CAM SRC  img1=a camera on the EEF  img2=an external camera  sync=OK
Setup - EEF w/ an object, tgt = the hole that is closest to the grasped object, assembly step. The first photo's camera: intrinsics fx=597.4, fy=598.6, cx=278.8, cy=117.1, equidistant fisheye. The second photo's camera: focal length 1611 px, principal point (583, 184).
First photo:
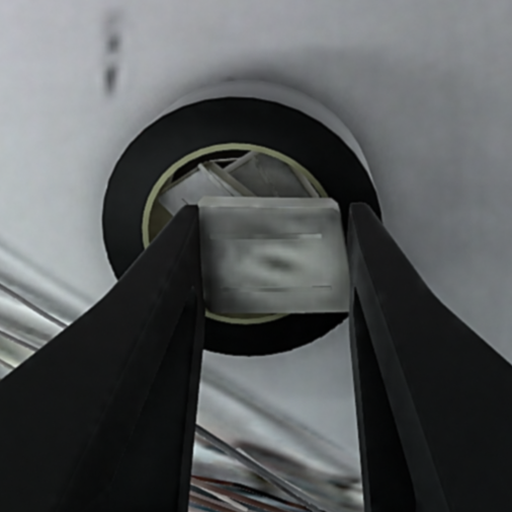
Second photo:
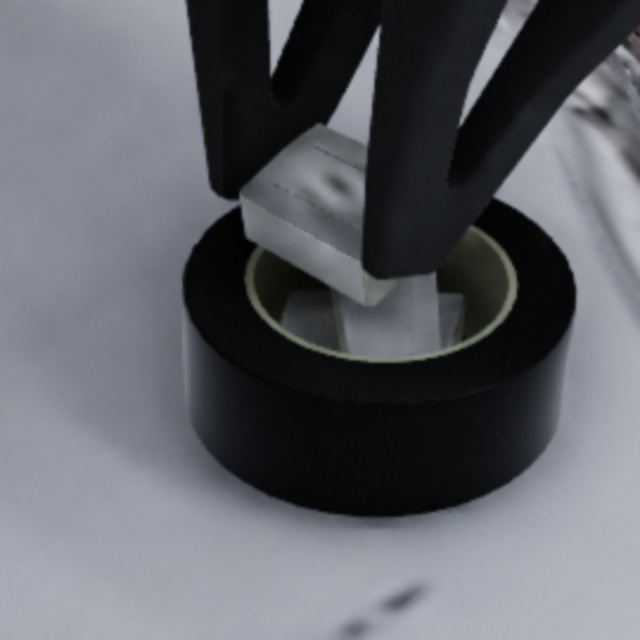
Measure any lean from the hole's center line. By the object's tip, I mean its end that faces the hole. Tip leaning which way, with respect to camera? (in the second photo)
Away from the camera.

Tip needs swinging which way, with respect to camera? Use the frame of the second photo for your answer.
Toward the camera.

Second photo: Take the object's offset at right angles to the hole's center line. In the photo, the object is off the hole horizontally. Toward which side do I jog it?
The right side

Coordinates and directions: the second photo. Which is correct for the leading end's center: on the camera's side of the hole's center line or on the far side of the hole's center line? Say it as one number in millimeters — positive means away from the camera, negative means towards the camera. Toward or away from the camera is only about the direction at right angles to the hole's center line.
+4.9

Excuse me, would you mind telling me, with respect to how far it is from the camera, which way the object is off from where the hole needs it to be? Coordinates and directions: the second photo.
Too far from the camera

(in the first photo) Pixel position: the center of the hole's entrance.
(238, 239)

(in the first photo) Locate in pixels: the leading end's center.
(276, 247)

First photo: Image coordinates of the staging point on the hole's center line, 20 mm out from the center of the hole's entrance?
(226, 287)

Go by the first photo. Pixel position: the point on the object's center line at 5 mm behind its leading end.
(276, 255)

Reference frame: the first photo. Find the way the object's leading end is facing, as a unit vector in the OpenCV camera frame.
[0.03, -0.07, 1.00]

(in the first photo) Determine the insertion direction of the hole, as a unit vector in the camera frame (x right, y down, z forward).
[0.04, -0.21, 0.98]

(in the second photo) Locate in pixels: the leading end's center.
(343, 233)

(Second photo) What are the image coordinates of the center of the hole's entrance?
(382, 276)

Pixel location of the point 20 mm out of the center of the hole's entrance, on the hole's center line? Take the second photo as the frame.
(388, 160)

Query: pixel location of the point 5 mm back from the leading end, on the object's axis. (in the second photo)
(341, 207)

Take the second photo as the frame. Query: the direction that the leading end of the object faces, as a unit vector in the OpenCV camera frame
[-0.01, 0.78, 0.63]

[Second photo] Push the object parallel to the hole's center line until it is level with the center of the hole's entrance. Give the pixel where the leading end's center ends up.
(343, 254)

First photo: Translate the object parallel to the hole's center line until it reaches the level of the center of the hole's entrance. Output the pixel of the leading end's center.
(277, 239)
